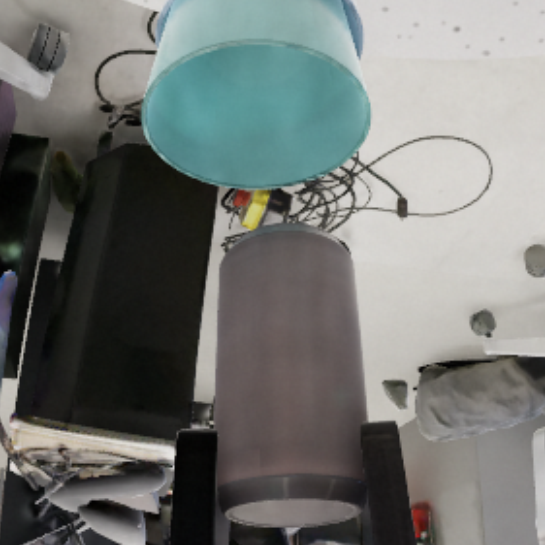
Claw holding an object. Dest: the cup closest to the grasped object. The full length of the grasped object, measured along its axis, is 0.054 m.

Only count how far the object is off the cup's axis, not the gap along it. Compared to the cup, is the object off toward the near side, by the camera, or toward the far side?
Toward the far side, 16.5 mm.
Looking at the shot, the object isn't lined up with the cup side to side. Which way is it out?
Right
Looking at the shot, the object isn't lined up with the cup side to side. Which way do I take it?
Left
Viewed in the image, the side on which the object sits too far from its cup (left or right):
Right
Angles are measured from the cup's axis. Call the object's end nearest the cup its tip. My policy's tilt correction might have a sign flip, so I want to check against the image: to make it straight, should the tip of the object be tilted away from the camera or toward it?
The tip should be tilted toward the camera.
